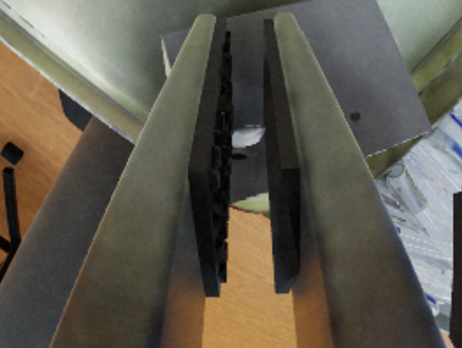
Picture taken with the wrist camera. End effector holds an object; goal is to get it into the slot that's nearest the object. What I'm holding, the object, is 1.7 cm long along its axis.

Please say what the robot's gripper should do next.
Shift the object 2 mm down in the image. Then guide it straight in.

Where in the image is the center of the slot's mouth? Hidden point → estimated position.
(240, 153)

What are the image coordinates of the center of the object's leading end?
(242, 143)

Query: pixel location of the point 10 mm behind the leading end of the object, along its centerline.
(246, 135)

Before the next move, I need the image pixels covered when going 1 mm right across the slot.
4.0

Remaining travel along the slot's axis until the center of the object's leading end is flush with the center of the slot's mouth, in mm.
Hard to tell when looking along the axis: about 0 to 12 mm. A look from the side would help.

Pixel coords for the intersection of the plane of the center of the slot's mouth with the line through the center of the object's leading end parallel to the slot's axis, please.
(240, 146)

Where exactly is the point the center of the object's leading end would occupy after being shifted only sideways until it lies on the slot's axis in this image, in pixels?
(242, 150)
